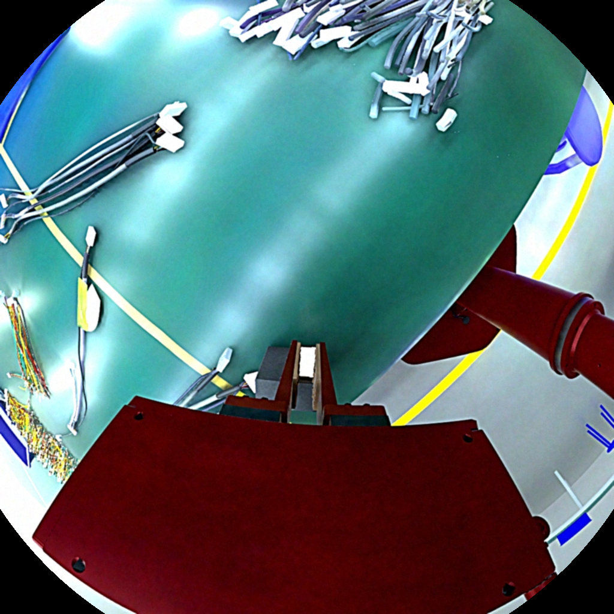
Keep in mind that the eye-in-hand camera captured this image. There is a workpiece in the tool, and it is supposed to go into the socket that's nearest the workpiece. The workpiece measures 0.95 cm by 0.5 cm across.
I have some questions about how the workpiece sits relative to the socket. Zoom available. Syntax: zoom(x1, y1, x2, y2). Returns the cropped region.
zoom(240, 310, 340, 410)
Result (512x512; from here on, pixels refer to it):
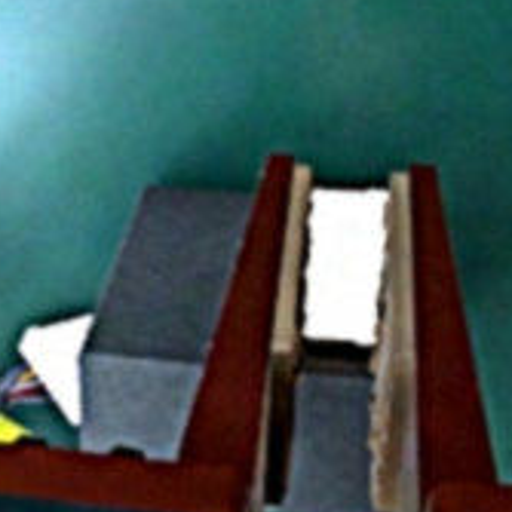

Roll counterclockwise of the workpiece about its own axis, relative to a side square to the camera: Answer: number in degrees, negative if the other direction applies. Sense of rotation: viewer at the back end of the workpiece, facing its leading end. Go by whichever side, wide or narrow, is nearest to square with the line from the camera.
2

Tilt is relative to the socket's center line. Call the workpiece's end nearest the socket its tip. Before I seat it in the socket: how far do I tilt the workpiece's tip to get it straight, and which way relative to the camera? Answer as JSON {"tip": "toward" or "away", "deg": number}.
{"tip": "toward", "deg": 4}

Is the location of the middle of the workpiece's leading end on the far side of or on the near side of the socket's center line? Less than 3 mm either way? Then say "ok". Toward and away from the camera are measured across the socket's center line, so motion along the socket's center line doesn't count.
ok

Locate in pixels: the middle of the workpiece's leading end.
(338, 330)

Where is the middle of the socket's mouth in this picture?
(353, 344)

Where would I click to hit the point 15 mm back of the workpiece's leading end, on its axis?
(346, 236)

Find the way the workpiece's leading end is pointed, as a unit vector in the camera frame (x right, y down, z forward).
[-0.07, 0.93, 0.36]

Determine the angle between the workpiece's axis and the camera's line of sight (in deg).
54

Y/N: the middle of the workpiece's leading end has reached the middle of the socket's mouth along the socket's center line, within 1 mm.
Yes

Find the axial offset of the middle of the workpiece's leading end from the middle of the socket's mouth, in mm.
1

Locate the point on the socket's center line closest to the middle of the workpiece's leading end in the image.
(353, 340)

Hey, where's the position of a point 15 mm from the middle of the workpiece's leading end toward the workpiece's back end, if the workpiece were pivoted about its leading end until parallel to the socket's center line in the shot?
(345, 231)

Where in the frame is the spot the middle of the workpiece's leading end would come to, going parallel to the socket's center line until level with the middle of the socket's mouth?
(337, 335)
